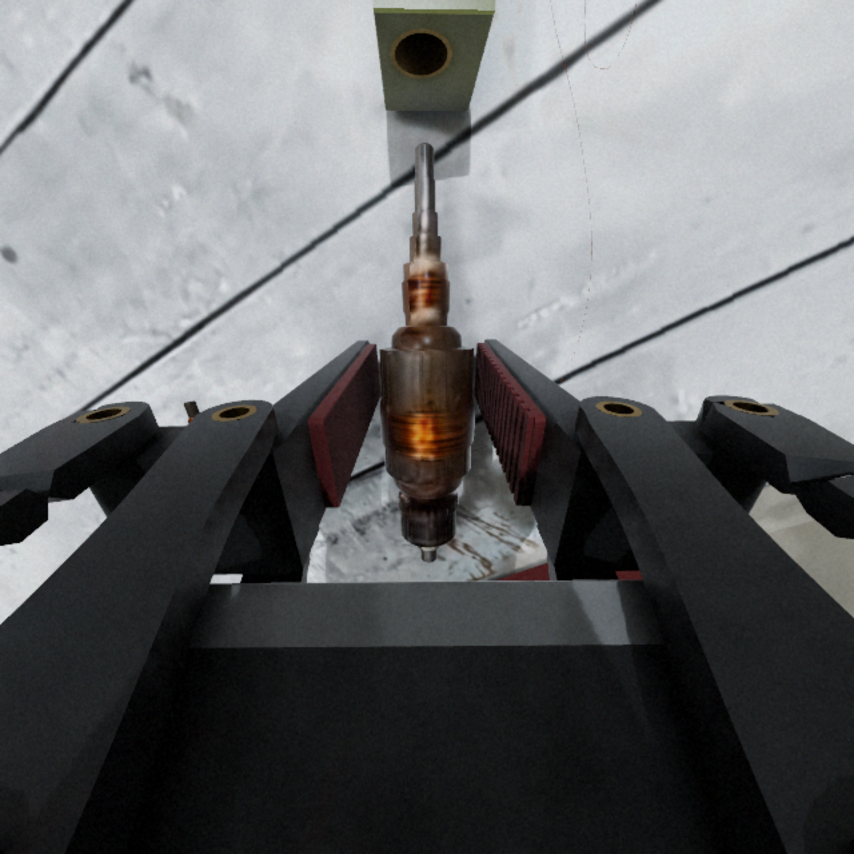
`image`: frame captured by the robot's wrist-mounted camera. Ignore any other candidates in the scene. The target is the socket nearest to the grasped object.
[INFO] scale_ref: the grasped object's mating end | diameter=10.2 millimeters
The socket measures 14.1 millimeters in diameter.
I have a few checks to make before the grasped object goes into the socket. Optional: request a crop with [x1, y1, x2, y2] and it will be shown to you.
[210, 0, 570, 360]
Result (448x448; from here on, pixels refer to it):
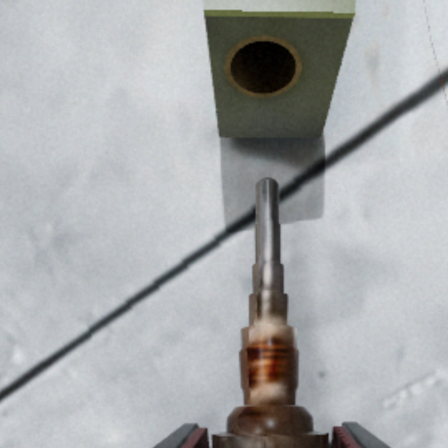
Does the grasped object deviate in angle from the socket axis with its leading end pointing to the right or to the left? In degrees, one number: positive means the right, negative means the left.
0
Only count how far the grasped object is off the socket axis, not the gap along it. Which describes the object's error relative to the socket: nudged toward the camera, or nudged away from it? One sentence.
It's nudged away from the camera.
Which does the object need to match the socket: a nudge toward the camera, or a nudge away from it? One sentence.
It needs a nudge toward the camera.
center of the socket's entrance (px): (263, 69)
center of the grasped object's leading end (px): (267, 182)
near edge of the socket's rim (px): (262, 40)
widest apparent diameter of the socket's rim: 66 px
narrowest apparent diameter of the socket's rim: 52 px
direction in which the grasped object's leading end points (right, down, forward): [-0.01, -0.96, -0.30]
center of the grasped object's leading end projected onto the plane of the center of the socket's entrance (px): (265, 92)
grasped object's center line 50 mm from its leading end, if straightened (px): (271, 398)
